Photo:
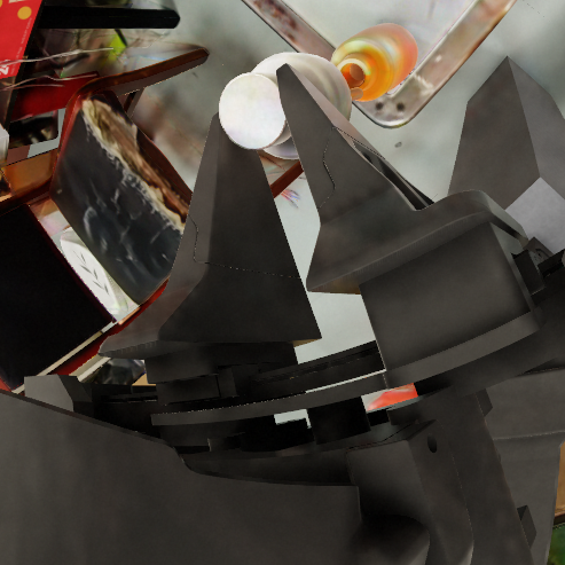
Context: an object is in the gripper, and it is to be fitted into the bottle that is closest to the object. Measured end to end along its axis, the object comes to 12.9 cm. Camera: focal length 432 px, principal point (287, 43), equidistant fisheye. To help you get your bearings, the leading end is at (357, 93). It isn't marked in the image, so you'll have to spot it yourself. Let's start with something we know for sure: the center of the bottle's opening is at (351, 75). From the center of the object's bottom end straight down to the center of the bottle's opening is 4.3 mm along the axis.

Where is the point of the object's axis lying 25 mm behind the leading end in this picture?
(345, 95)

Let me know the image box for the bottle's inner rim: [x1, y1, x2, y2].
[339, 63, 364, 87]

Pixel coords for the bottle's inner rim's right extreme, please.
(364, 76)

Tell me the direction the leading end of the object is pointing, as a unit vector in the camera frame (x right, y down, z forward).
[0.40, 0.07, 0.91]

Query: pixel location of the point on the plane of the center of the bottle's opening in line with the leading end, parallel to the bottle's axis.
(360, 91)

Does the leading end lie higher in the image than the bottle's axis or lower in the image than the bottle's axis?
Lower

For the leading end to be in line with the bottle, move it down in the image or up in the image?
Up

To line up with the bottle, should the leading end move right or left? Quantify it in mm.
5 mm left

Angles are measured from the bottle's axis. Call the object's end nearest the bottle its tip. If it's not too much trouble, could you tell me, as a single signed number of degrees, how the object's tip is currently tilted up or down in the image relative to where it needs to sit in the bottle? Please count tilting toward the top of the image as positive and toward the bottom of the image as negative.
-11°
